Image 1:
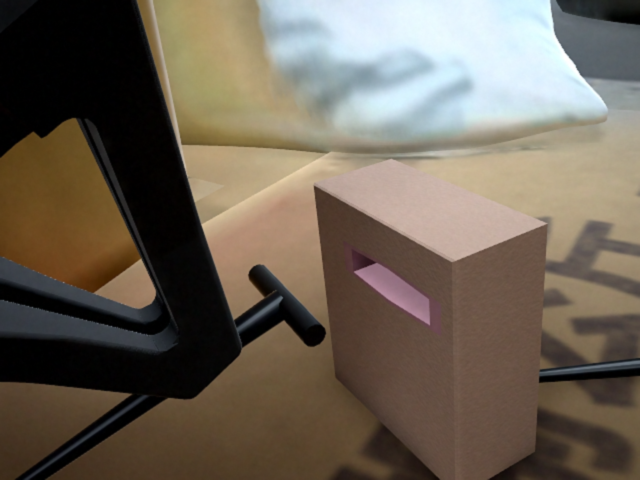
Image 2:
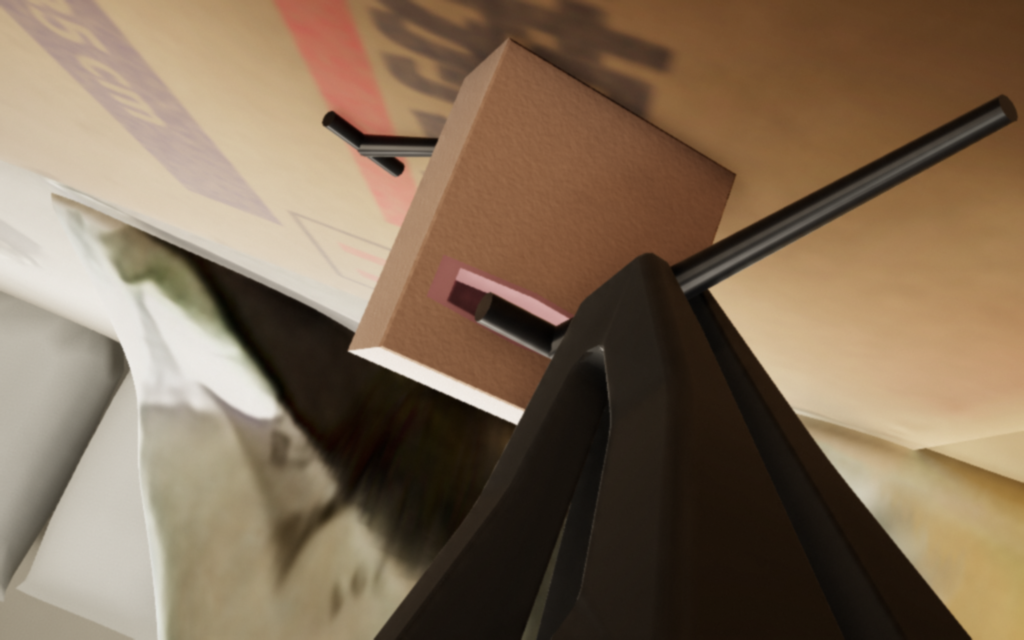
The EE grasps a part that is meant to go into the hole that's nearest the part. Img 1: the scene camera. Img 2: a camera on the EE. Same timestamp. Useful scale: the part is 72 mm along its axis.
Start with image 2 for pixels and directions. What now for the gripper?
Swing the part's back end 15° down in the image and 13° towards the camera, pivoting on its leading end. Shift the part 6 mm up in the image and 8 mm away from the camera. Then push it straight in.
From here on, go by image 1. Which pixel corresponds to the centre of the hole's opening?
(387, 284)
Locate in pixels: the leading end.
(293, 295)
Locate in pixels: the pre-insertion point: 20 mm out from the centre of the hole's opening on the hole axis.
(312, 314)
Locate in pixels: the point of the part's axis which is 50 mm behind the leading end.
(77, 446)
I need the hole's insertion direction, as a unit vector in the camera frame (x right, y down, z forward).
[0.86, -0.30, 0.41]
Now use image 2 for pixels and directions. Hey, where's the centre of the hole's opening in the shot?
(525, 319)
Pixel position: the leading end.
(551, 350)
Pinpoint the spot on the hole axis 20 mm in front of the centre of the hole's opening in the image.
(575, 311)
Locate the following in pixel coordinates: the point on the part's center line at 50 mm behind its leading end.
(810, 213)
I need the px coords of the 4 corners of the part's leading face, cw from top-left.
(478, 300), (624, 374), (620, 398), (471, 324)
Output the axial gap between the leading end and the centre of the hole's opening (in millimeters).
25 mm
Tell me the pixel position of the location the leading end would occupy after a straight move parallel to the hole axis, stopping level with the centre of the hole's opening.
(491, 355)
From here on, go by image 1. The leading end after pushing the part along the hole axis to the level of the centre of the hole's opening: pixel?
(395, 256)
